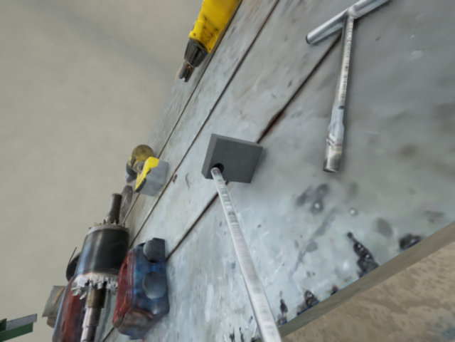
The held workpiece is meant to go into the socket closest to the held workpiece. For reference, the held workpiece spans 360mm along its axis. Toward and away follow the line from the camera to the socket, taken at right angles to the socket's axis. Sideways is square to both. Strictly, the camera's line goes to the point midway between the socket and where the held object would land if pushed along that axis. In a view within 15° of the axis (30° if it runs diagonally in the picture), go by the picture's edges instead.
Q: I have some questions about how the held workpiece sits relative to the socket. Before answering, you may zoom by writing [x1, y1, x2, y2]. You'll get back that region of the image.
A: [180, 140, 280, 240]
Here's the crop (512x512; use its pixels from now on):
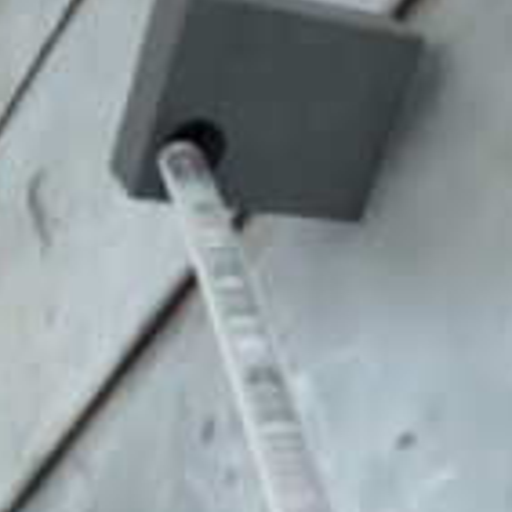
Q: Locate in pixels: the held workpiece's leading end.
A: (180, 160)
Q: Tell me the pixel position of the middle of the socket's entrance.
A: (194, 152)
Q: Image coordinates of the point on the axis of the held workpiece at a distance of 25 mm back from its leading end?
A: (197, 218)
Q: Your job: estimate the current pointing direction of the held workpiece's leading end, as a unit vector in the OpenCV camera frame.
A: [-0.19, -0.47, 0.86]
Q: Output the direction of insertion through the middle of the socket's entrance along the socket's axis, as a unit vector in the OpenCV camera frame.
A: [-0.38, -0.41, 0.83]
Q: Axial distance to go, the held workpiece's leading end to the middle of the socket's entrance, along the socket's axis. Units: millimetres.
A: 1 mm
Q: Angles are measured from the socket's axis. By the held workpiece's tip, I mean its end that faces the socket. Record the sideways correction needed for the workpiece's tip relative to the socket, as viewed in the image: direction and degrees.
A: Left, 10°
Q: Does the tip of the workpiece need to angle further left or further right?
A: Further left
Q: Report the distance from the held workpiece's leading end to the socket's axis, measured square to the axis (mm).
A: 4
